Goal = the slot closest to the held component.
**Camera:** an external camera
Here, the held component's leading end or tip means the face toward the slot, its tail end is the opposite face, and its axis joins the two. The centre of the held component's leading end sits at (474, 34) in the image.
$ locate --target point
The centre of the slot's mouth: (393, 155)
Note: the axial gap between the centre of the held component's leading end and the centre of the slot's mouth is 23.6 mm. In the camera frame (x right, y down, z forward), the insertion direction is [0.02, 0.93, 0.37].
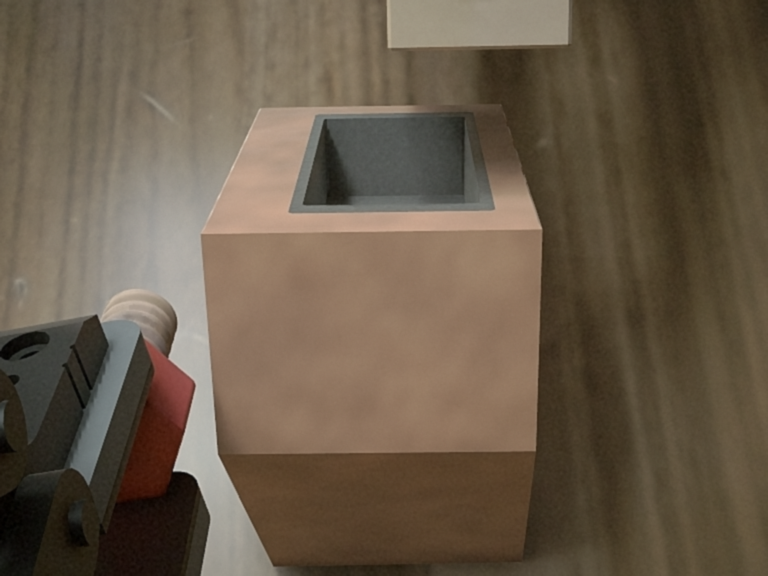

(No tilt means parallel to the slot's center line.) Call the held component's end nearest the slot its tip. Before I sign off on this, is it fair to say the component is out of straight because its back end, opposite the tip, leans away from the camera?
Yes

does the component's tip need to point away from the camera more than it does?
yes

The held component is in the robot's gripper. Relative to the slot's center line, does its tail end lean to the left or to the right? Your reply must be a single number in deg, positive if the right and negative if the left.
0
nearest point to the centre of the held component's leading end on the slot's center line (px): (391, 34)
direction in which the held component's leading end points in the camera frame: [0.02, 0.96, 0.28]
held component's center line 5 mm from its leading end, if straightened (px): (474, 7)

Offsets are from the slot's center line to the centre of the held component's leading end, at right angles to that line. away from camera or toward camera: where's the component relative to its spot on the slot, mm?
toward camera, 2.1 mm

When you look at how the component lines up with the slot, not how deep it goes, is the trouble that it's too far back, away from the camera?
No
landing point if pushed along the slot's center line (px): (473, 157)
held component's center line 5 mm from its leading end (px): (474, 7)

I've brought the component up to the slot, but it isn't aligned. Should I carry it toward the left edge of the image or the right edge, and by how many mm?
The left edge, 15.5 mm

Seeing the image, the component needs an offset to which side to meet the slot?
The left

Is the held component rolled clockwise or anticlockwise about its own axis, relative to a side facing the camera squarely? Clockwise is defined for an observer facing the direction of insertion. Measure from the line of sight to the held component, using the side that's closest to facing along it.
anticlockwise
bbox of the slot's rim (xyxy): [302, 116, 481, 205]

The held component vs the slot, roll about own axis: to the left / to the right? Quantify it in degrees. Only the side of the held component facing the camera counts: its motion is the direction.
left, 2°
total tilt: 5°
